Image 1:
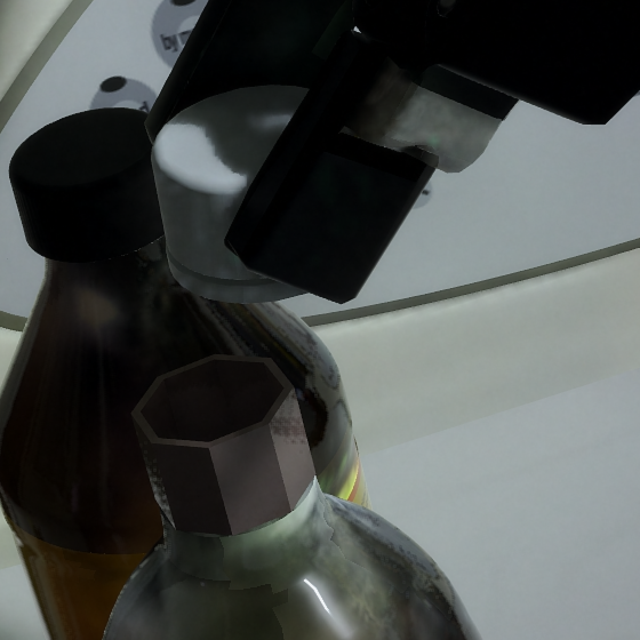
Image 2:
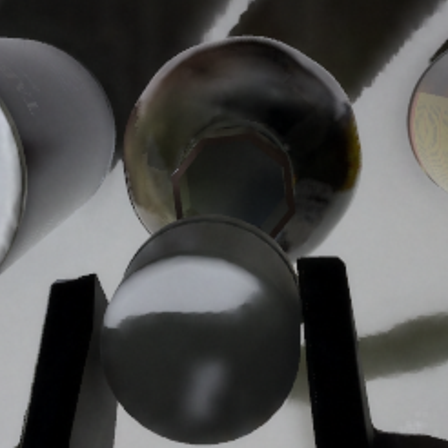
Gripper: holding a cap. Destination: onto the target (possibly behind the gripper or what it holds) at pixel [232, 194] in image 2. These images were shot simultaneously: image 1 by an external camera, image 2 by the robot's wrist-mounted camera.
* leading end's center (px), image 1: x=270, y=247
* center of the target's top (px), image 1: x=211, y=399
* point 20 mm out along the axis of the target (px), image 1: x=183, y=292
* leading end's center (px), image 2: x=211, y=302
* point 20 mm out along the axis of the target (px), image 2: x=228, y=214
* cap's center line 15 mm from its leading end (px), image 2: x=203, y=337
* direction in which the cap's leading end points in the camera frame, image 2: [0.08, -0.10, 0.99]
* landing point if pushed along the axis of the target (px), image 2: x=218, y=264
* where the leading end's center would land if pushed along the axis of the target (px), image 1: x=303, y=380
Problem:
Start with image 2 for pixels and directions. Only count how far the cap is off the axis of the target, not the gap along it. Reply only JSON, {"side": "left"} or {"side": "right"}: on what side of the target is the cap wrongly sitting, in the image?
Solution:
{"side": "left"}
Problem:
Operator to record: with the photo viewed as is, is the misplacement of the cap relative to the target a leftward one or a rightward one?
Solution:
Leftward
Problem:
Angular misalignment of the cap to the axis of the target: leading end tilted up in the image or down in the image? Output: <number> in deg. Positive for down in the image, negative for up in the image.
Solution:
-3
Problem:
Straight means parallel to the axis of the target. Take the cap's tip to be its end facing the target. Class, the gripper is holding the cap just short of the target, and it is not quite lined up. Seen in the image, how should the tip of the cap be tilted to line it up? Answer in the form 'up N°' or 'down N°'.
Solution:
down 3°
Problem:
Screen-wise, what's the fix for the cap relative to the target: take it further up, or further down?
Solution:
Take it further up on the screen.
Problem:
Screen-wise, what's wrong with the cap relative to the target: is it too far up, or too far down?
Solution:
It's too far down on the screen.
